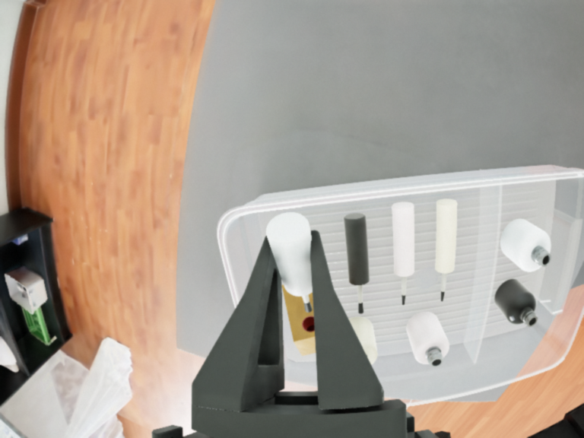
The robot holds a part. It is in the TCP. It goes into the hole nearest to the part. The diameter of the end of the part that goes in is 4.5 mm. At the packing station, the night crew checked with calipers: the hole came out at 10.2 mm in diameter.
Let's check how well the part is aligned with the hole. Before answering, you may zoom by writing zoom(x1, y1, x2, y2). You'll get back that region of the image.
zoom(250, 270, 350, 370)
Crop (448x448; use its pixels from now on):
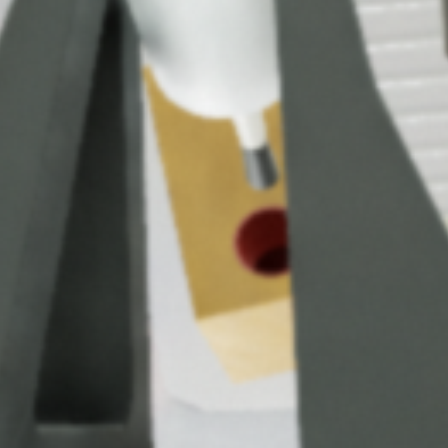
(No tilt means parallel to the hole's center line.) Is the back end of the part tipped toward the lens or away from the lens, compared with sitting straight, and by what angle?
Away from the lens, 5°
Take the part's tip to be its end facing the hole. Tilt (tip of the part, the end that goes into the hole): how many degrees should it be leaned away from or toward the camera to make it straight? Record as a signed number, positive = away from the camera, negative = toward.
5°
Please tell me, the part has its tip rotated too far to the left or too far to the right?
Too far to the left.
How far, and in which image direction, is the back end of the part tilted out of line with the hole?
2° to the right
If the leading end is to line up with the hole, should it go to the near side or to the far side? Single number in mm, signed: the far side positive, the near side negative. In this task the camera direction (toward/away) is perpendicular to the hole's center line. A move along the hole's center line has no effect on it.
-2
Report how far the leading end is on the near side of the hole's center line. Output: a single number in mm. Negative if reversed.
-2
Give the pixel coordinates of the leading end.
(263, 176)
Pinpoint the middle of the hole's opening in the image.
(272, 240)
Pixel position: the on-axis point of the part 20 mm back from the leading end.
(242, 99)
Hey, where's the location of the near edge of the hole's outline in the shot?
(282, 271)
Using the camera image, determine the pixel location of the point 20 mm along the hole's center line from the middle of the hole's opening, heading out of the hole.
(253, 188)
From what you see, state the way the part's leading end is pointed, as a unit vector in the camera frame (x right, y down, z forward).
[0.17, 0.71, 0.68]
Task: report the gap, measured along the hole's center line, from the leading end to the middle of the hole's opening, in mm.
17
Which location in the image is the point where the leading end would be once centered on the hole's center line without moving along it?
(255, 195)
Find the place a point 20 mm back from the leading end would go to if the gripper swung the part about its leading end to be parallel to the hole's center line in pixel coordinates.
(241, 111)
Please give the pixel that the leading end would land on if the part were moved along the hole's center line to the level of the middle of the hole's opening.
(278, 222)
